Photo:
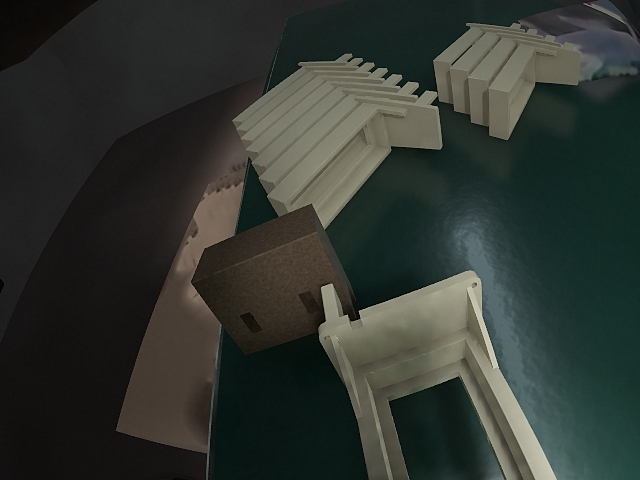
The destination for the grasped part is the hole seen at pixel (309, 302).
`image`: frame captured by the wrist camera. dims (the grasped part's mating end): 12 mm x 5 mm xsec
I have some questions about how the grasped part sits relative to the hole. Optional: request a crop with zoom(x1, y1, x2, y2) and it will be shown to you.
zoom(210, 200, 400, 390)
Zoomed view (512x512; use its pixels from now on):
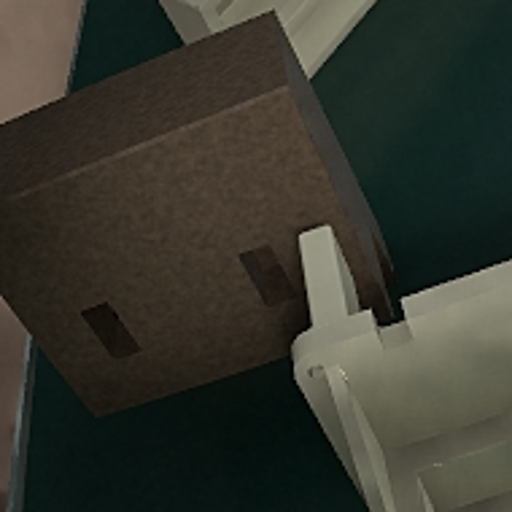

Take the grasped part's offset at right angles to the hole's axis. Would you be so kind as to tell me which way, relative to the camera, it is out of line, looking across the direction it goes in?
Toward the camera

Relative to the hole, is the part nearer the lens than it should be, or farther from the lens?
Nearer

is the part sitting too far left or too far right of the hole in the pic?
too far right

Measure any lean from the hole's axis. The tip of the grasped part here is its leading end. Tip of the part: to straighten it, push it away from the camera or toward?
Away

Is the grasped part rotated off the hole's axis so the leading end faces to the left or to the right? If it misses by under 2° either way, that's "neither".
neither

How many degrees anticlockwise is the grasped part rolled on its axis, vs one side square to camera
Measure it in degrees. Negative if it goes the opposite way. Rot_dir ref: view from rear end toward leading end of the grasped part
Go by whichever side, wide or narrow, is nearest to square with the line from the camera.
10

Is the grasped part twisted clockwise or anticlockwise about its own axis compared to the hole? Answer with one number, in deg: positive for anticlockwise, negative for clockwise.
-2

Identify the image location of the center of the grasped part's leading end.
(326, 256)

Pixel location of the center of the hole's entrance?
(268, 276)

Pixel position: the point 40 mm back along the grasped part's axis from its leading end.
(366, 471)

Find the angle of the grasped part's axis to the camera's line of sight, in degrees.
40°

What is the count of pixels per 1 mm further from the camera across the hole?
4.7

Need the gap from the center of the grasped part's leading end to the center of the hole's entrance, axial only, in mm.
10 mm

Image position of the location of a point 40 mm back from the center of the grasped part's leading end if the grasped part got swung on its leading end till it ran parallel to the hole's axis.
(367, 464)

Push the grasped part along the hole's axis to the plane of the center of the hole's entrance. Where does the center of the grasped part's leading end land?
(318, 219)

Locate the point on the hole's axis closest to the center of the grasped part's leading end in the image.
(272, 315)
